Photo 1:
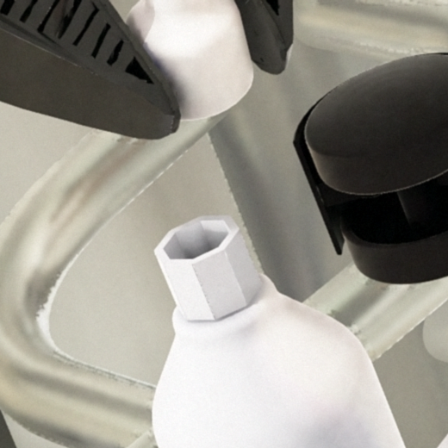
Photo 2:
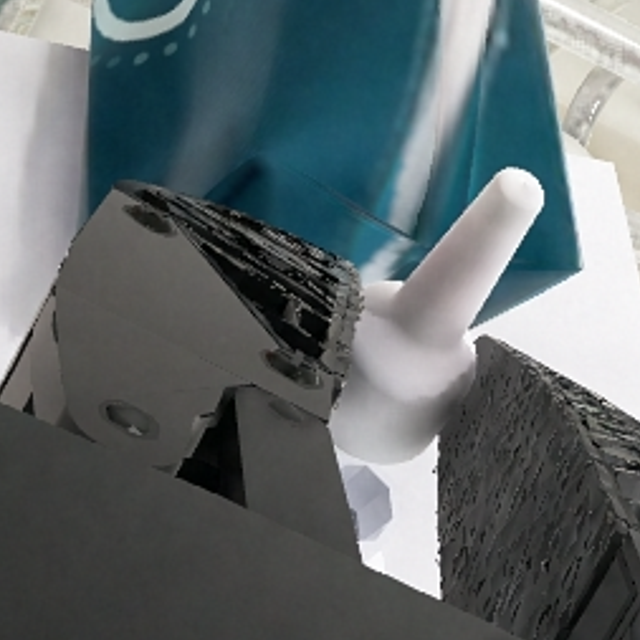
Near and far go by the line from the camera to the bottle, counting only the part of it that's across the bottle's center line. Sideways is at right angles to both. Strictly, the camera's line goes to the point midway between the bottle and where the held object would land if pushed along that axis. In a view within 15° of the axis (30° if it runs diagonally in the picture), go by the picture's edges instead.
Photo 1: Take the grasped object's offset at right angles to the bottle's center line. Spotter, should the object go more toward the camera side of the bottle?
Yes
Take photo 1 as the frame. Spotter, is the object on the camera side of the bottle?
No
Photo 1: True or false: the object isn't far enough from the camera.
False
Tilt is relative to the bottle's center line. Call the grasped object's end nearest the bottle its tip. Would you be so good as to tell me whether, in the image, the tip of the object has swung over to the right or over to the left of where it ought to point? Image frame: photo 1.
It has swung 8° over to the left.
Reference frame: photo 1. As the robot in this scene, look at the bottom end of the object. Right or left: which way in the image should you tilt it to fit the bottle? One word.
right
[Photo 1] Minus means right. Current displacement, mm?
-9 mm
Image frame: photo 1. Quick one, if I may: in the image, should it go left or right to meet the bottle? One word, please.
left
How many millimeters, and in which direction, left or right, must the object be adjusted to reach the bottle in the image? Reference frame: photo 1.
9 mm, left
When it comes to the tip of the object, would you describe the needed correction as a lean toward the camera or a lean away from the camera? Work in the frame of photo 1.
Toward
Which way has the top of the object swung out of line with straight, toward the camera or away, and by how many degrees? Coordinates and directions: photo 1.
Toward the camera, 10°
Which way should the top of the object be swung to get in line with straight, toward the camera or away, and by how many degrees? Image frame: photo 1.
Away from the camera, 10°
